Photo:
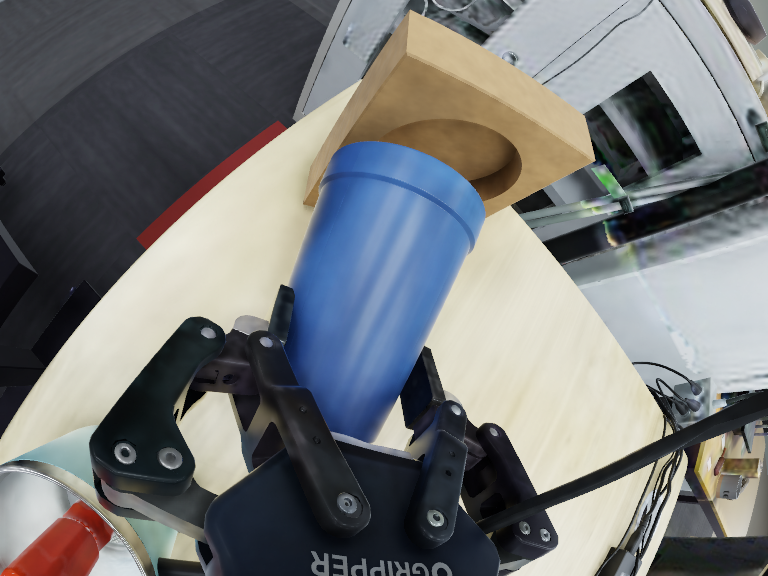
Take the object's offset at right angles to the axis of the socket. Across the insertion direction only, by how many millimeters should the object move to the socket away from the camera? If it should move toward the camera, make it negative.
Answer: +7 mm

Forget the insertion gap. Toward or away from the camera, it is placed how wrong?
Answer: Too much toward the camera

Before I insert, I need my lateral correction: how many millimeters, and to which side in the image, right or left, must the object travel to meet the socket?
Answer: 20 mm, right

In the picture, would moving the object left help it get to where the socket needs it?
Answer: No

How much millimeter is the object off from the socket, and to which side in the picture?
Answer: 20 mm to the left

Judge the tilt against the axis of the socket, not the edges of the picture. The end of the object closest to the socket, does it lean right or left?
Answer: It leans right.

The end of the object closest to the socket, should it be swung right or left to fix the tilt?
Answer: It should be swung left.

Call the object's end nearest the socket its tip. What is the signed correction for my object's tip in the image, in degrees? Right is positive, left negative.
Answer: -16°
